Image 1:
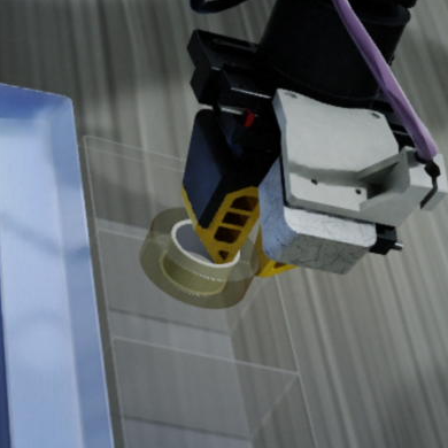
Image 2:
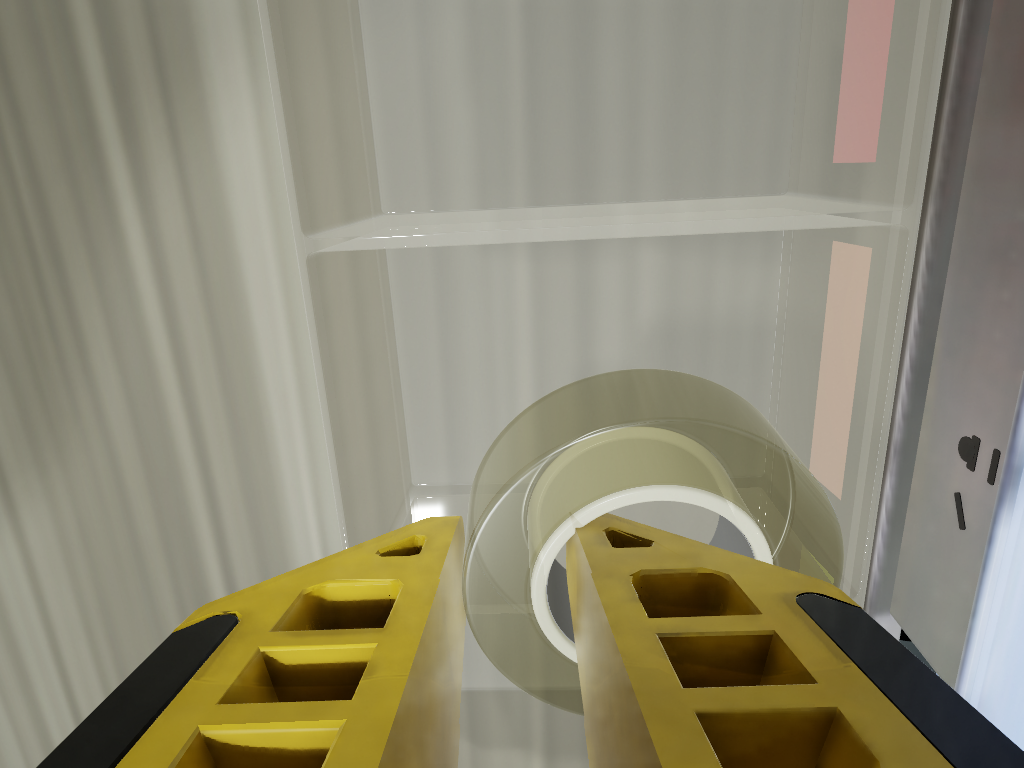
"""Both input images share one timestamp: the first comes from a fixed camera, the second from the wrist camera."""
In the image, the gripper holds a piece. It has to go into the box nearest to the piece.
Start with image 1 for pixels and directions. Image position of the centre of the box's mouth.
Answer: (197, 300)

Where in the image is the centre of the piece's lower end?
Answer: (192, 271)

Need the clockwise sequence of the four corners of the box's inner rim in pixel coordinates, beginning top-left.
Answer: (97, 229), (273, 269), (298, 372), (111, 335)

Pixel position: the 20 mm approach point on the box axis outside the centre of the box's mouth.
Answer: (215, 271)

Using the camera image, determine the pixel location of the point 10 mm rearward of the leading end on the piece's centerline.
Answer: (200, 255)

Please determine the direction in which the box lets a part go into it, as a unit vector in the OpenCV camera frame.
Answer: [-0.44, 0.70, 0.56]

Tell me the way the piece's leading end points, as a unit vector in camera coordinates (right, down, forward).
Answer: [-0.38, 0.77, 0.51]

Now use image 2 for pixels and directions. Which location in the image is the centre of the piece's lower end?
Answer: (630, 516)

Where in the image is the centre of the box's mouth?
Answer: (600, 438)

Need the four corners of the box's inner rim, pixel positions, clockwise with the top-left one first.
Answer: (302, 251), (912, 222), (858, 600), (357, 608)

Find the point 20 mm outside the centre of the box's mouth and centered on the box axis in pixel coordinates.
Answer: (612, 495)

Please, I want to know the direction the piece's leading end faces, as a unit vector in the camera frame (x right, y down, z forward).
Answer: [-0.01, -0.40, 0.92]

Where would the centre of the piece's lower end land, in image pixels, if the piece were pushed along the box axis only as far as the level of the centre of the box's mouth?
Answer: (624, 494)

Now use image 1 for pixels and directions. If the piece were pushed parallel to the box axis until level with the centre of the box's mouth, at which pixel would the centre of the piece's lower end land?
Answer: (186, 282)

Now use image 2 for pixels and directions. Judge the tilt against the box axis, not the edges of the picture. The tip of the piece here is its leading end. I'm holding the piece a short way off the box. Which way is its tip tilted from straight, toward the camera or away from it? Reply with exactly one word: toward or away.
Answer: toward

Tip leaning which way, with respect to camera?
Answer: Toward the camera.

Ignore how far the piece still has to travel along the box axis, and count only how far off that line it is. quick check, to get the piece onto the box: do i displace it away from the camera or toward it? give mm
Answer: toward the camera, 11 mm

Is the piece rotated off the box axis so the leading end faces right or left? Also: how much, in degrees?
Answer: 2 degrees left
